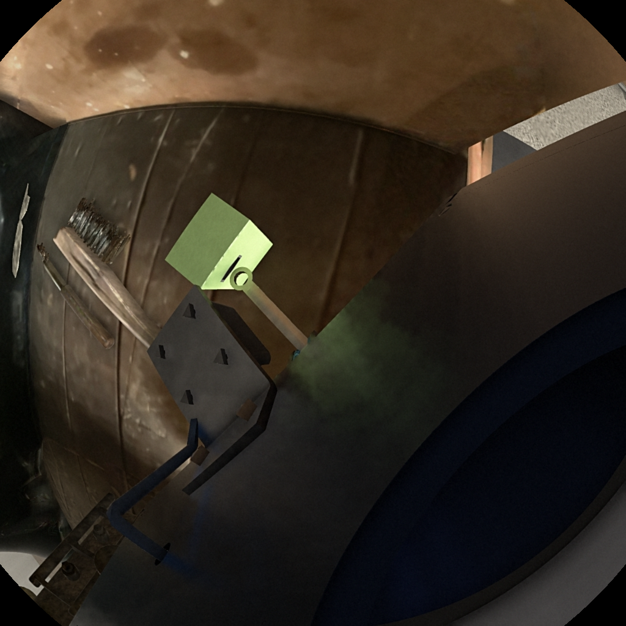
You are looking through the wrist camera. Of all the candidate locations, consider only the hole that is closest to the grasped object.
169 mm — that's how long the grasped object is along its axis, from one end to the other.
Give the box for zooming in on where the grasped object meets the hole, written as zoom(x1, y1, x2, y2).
zoom(200, 230, 310, 340)
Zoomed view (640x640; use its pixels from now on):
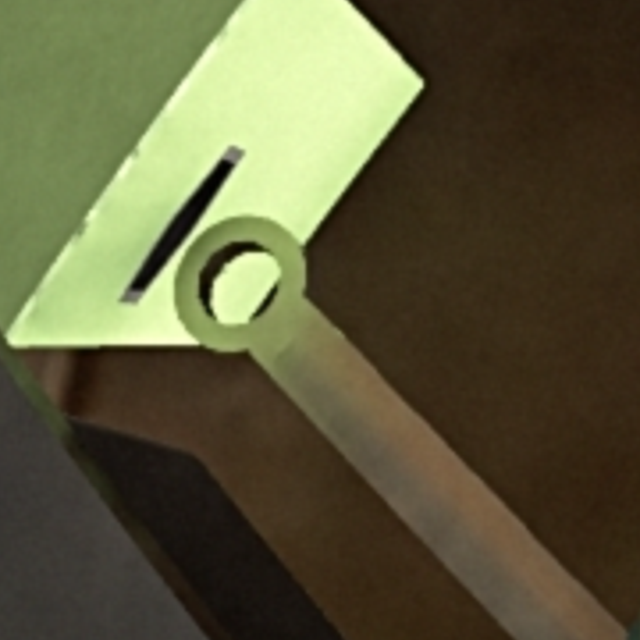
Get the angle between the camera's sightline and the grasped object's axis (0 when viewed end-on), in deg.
60.3°
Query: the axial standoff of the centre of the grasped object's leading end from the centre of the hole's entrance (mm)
3.5 mm
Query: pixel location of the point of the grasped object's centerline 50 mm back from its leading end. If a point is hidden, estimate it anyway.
x=476, y=536
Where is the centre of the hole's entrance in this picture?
x=182, y=226
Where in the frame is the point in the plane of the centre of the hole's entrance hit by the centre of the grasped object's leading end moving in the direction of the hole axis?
x=181, y=225
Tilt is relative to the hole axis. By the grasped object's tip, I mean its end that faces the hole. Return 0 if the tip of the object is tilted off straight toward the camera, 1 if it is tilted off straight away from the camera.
1
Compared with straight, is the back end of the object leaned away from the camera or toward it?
Toward the camera
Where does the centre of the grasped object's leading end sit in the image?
x=203, y=242
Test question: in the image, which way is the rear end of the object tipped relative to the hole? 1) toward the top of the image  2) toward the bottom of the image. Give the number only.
2
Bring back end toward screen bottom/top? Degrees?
Toward screen top, 8.2°
